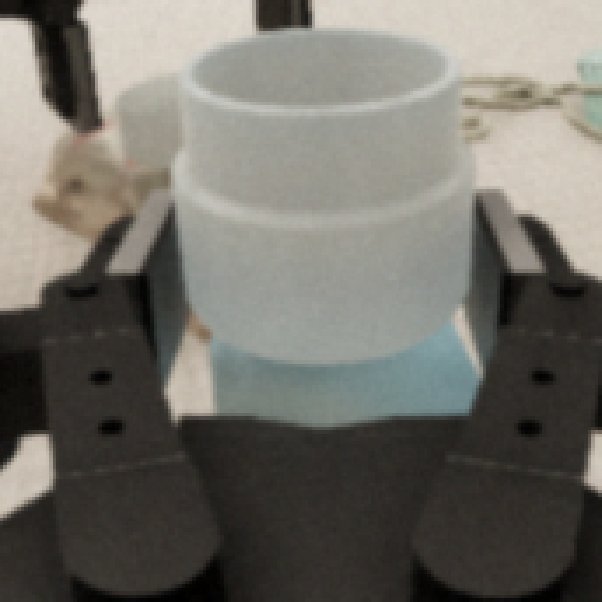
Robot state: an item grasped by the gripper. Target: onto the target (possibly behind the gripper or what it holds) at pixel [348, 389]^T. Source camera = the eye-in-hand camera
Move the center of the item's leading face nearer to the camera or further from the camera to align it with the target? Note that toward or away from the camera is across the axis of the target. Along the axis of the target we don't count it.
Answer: nearer

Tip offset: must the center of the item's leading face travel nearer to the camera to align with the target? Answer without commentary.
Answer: yes

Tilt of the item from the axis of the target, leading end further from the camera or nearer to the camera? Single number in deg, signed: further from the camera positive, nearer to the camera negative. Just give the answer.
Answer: -1
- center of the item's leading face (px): [328, 283]
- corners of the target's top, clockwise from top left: [209, 333], [442, 301], [519, 451], [224, 500]
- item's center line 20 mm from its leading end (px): [324, 182]
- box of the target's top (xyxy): [209, 301, 519, 500]
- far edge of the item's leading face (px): [325, 218]
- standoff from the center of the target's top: 22.4 mm
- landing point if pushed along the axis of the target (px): [334, 379]
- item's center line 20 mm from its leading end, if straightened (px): [321, 182]
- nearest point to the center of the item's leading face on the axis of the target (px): [343, 292]
